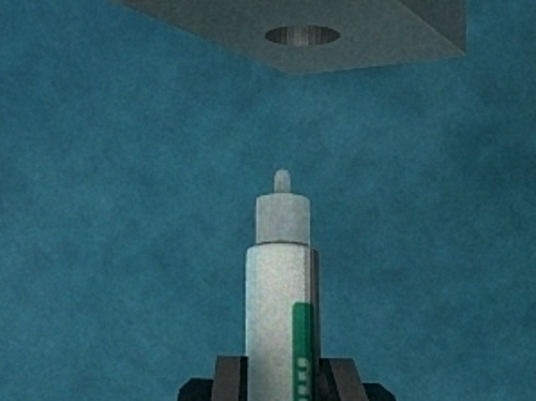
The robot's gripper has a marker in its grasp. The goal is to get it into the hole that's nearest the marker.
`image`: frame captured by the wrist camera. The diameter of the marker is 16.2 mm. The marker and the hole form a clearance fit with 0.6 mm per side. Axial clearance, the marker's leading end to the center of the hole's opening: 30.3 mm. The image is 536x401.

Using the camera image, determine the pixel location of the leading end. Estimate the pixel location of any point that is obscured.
[282, 169]
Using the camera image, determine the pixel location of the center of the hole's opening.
[302, 36]
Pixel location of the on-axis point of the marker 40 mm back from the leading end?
[283, 346]
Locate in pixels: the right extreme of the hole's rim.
[340, 35]
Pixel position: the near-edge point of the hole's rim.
[302, 25]
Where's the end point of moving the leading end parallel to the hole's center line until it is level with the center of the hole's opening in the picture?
[284, 44]
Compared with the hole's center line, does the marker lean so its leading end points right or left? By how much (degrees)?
left, 1.1°
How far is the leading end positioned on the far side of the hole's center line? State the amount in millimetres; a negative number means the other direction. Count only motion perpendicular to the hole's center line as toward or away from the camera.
8
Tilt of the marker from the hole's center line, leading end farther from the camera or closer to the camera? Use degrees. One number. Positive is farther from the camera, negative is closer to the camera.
11.5
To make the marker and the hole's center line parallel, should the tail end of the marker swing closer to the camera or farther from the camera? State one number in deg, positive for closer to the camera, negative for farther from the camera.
-11.5
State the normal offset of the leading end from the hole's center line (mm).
9 mm
